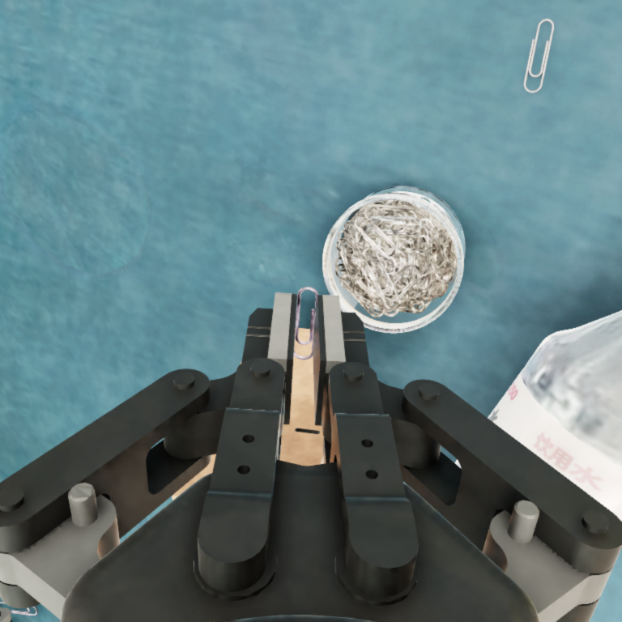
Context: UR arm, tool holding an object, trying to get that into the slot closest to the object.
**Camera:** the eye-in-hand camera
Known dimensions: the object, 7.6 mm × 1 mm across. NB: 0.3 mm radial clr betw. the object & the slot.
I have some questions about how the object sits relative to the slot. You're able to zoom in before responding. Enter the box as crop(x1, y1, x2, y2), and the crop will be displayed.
crop(180, 270, 400, 490)
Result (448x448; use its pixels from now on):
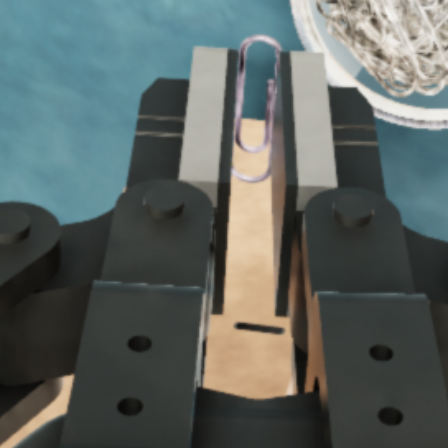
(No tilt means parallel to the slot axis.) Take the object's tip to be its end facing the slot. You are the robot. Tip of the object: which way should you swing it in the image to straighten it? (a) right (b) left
a
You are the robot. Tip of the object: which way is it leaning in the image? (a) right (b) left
b
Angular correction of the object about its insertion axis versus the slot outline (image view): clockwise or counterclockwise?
clockwise
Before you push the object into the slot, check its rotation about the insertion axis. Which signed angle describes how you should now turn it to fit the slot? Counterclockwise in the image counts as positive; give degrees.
-5°
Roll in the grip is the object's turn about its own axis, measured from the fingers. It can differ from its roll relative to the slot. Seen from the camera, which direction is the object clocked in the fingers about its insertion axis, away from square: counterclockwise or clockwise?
clockwise
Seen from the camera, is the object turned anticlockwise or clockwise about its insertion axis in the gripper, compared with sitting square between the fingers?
Clockwise
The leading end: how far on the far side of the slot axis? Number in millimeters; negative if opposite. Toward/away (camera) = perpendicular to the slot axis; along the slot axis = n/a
-3.2
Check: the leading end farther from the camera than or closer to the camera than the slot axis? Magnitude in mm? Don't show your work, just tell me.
Closer, 3.2 mm
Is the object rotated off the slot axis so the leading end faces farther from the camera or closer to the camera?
Farther
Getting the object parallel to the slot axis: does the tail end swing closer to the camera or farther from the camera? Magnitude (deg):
Farther, 5 degrees
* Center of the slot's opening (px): (259, 328)
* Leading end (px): (249, 181)
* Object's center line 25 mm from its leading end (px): (257, 56)
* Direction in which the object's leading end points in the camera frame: [-0.06, 0.79, 0.61]
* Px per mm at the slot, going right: 5.7
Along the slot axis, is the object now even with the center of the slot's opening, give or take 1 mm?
No
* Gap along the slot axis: 34.4 mm
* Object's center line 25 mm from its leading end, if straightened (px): (240, 48)
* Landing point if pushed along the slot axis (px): (259, 340)
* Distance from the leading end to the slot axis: 3.2 mm
